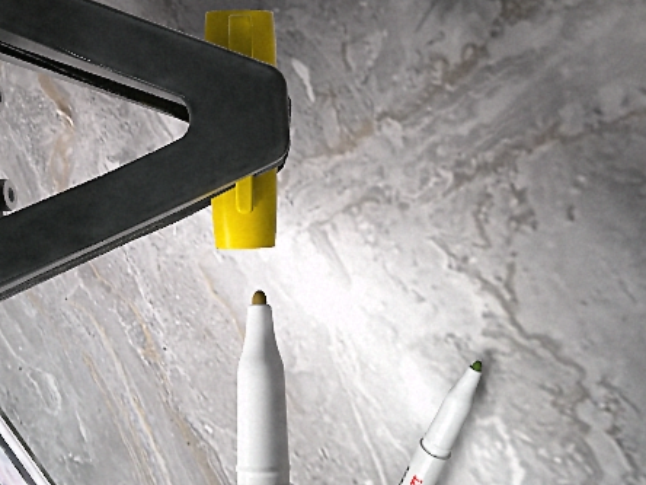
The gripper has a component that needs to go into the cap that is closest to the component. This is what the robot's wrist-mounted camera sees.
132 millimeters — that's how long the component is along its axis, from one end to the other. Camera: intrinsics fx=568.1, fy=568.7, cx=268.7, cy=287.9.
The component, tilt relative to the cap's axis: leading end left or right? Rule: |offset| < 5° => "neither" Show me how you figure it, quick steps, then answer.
Leading end at (259, 289)
20 mm back along its center line: (261, 408)
If it were straight, that would be at (261, 401)
The difference has a component of 0.5 px left
At about 5.82 px/mm, that's 0.5 / 5.82 = 0.1 mm
Its rear end leans asin(0.1 / 20) = 0° that way
Final answer: neither
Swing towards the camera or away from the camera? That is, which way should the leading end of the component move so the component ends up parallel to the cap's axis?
Towards
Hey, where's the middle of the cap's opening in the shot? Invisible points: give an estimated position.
(245, 247)
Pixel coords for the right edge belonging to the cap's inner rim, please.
(271, 246)
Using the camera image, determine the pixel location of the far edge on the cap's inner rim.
(245, 245)
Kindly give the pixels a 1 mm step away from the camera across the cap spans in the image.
0.4
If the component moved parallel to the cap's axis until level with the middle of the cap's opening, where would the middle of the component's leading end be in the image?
(258, 249)
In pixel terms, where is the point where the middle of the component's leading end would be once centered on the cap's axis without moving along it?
(246, 284)
